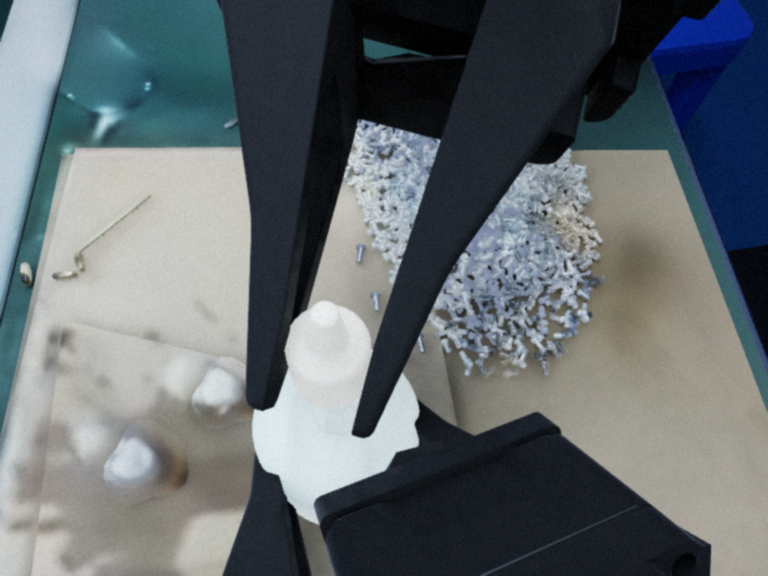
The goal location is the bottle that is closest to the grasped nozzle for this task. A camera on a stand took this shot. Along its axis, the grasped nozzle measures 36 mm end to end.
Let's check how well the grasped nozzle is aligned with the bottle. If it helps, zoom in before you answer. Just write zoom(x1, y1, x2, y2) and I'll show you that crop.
zoom(230, 230, 470, 470)
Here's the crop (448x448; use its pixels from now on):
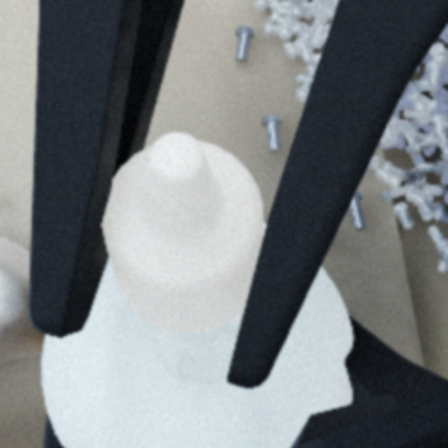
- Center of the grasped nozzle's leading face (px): x=188, y=260
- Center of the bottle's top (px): x=200, y=303
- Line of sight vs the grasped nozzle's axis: 13°
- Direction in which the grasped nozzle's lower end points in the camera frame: [-0.08, 0.36, 0.93]
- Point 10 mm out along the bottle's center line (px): x=200, y=278
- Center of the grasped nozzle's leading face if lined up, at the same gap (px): x=200, y=276
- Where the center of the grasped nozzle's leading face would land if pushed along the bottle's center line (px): x=188, y=288
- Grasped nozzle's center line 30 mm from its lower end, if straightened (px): x=184, y=153
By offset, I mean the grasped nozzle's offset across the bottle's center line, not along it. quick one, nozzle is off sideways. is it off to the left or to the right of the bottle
to the left
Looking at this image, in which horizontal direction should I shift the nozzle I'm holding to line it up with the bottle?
To the right.
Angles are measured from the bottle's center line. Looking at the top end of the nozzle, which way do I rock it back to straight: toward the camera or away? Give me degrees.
Away from the camera, 6°
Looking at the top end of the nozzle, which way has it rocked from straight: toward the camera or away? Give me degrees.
Toward the camera, 6°
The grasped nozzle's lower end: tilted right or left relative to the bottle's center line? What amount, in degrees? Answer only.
0°
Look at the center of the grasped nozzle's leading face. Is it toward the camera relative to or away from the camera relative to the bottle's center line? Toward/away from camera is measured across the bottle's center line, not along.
Away
